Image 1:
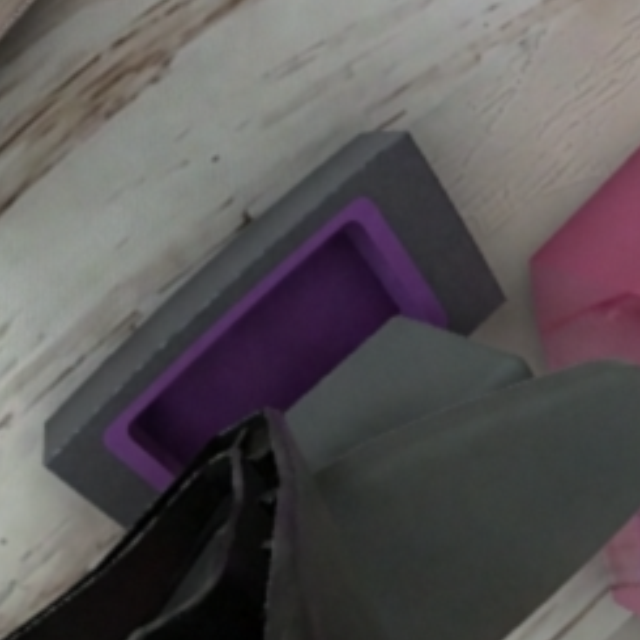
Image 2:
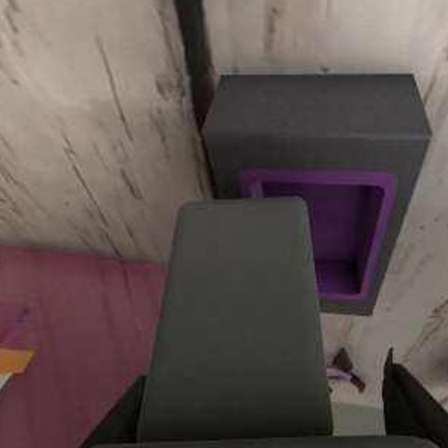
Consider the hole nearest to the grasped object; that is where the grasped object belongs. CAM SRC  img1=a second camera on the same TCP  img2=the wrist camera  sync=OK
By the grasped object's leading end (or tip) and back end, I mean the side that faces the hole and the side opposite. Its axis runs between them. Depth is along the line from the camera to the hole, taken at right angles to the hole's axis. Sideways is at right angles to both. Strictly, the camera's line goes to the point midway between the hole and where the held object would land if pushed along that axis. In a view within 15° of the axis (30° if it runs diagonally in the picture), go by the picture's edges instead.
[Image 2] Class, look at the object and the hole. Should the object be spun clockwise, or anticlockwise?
anticlockwise

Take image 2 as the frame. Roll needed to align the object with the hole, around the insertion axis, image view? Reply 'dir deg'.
ccw 2

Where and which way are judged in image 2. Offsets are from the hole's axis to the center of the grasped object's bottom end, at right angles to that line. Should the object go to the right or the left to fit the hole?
It should go to the right.

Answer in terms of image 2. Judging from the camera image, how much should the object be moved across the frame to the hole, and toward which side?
21.4 mm toward the right

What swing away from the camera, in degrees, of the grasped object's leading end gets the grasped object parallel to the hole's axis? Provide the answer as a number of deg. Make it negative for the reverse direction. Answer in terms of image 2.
0

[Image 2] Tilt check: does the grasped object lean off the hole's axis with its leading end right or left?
Left

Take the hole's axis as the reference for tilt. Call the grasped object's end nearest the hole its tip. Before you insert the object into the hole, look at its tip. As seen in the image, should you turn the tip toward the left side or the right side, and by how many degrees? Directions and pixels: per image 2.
The right side, 7 degrees

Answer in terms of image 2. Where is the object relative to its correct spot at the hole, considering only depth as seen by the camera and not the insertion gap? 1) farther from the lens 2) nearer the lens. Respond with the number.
2

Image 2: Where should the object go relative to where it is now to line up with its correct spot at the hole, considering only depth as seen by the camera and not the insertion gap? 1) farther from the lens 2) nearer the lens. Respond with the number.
1
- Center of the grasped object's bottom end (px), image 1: (331, 453)
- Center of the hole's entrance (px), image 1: (287, 375)
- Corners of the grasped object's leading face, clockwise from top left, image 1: (183, 502), (396, 311), (463, 409), (271, 582)
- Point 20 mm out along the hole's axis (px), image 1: (318, 405)
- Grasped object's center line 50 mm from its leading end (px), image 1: (423, 548)
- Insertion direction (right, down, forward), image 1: [-0.38, -0.41, 0.83]
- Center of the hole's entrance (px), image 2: (314, 248)
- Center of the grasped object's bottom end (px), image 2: (251, 256)
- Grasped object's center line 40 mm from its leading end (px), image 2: (250, 400)
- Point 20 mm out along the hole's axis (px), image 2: (313, 307)
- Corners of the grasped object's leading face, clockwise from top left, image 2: (178, 198), (304, 192), (300, 294), (216, 298)
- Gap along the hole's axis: 6.7 mm
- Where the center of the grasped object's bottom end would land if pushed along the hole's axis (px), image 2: (254, 238)
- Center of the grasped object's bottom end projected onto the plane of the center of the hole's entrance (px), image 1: (321, 442)
